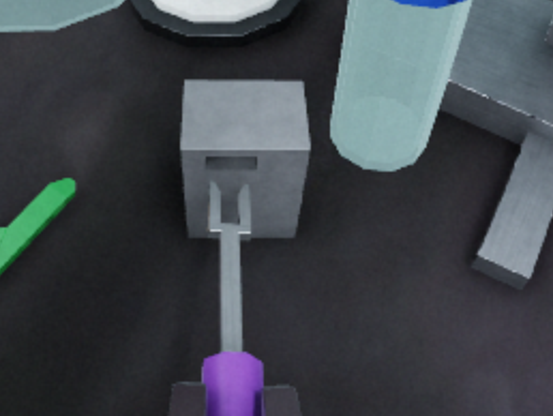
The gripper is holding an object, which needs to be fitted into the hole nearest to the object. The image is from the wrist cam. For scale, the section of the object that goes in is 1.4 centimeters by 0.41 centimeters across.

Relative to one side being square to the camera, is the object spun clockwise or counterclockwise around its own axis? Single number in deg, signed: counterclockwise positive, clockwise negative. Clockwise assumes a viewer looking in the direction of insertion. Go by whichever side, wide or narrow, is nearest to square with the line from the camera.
-8
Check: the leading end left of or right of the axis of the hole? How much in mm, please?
Left, 0.9 mm
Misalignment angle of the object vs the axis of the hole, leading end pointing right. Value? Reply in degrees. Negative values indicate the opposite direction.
0
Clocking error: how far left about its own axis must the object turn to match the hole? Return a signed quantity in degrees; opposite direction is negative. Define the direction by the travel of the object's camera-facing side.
8
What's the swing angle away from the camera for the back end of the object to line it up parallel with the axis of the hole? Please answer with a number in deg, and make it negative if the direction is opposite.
8
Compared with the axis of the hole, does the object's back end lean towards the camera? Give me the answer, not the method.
Yes
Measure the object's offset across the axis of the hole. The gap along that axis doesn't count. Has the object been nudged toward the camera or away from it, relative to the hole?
Away from it
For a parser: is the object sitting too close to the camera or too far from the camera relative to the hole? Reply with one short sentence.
It is too far from the camera.
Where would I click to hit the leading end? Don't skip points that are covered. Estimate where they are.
(228, 186)
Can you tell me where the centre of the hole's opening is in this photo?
(231, 163)
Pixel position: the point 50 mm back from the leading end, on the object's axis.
(230, 308)
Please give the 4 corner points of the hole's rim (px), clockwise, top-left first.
(204, 156), (257, 156), (256, 170), (205, 170)
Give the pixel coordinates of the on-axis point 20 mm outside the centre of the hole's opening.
(231, 211)
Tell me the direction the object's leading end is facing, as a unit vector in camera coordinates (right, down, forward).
[-0.02, -0.59, 0.81]
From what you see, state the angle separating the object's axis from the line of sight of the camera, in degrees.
47°
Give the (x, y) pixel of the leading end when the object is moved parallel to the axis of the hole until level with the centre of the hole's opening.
(228, 170)
